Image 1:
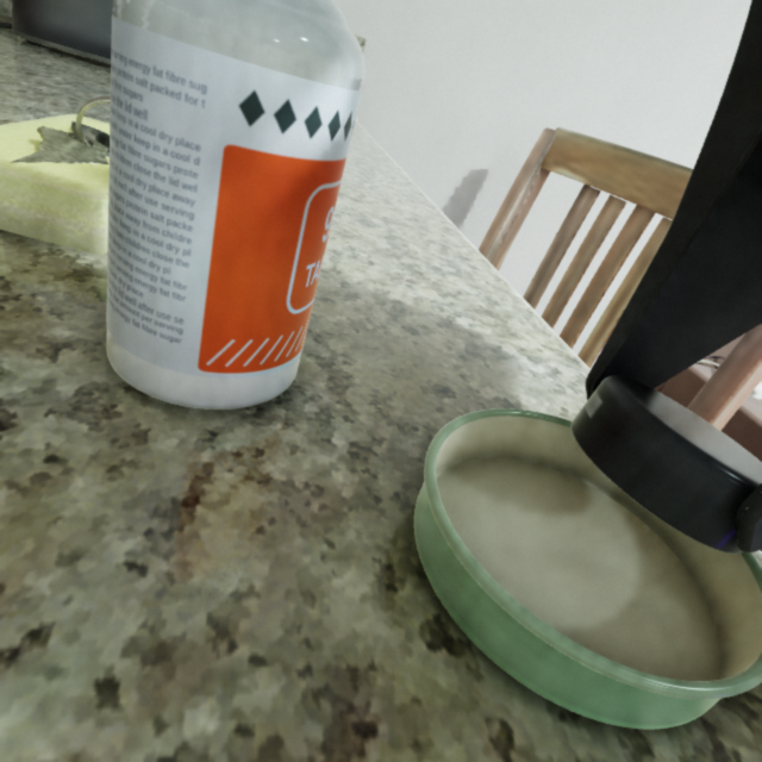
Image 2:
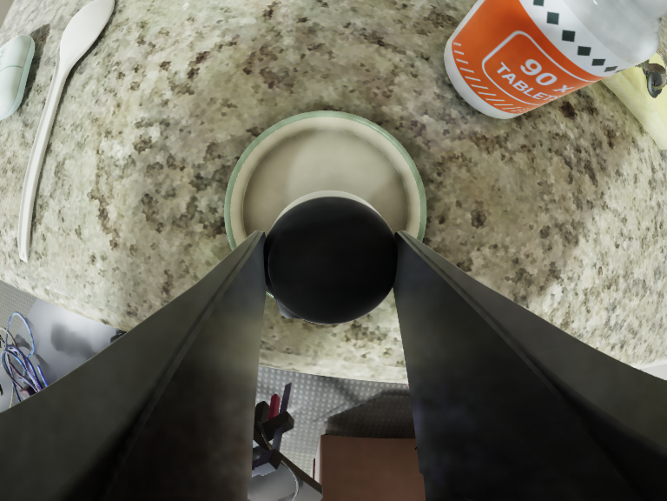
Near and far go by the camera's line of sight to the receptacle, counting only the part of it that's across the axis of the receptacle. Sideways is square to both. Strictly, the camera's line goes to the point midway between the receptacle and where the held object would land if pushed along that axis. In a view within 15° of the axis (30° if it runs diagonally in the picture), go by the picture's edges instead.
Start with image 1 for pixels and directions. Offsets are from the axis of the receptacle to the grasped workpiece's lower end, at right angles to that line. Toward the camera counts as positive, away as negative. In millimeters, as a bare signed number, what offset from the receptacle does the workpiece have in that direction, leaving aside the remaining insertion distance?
-11.7

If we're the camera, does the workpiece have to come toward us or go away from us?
toward us

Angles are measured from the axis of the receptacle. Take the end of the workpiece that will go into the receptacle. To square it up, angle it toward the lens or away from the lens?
Away from the lens

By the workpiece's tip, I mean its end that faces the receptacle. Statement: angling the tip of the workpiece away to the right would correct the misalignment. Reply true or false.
true

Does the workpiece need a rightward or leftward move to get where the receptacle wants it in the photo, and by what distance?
Leftward, 5.4 mm

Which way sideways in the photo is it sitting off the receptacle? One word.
right

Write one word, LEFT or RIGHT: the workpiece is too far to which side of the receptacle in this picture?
RIGHT
